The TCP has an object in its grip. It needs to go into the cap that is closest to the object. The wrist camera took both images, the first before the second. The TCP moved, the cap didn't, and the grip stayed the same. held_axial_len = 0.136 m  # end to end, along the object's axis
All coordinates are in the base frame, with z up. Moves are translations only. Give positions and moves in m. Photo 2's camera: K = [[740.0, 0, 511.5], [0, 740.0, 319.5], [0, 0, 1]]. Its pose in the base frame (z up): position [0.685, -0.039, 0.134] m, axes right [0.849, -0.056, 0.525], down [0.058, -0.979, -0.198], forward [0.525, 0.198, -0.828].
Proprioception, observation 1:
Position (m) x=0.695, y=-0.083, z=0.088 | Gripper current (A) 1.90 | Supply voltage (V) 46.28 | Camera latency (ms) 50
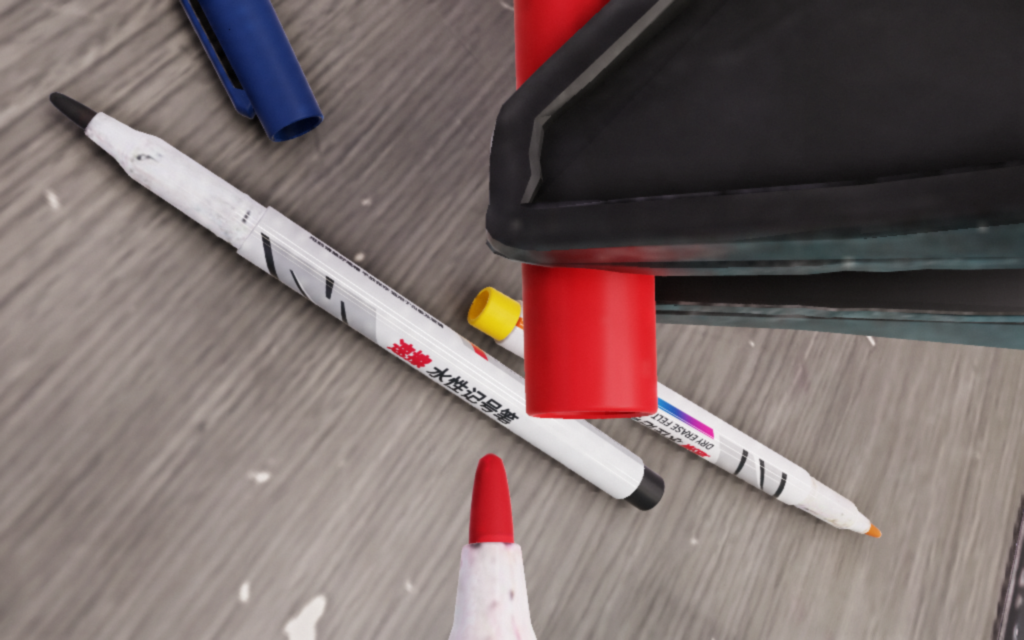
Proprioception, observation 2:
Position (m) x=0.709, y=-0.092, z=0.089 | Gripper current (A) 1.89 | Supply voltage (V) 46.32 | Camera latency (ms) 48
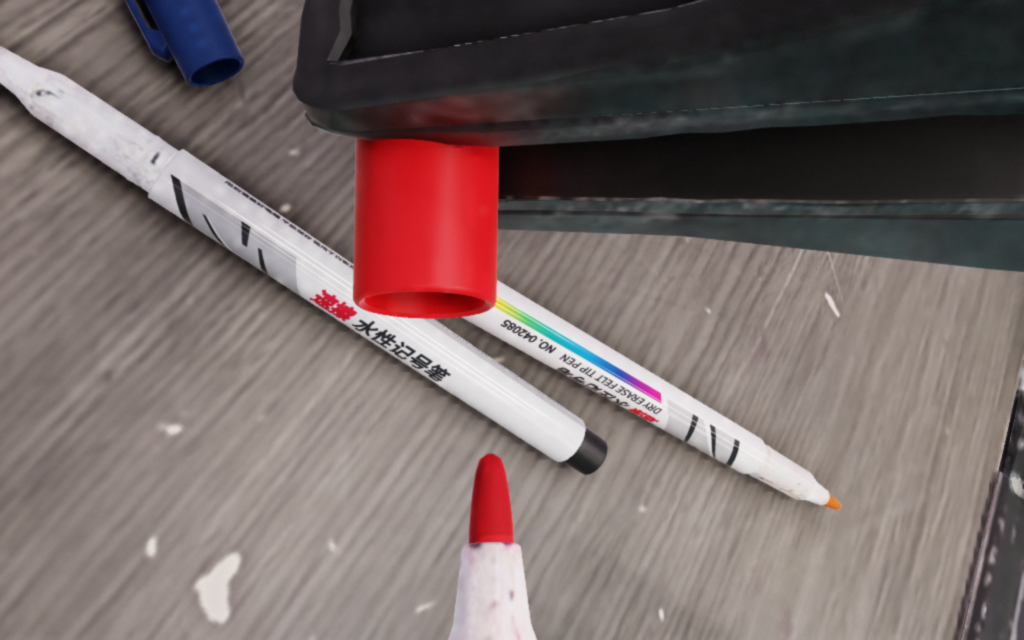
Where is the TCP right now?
x=0.709, y=-0.092, z=0.089
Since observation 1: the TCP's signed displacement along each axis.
x=0.014, y=-0.009, z=0.001
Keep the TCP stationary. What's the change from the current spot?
x=0.000, y=0.000, z=0.000
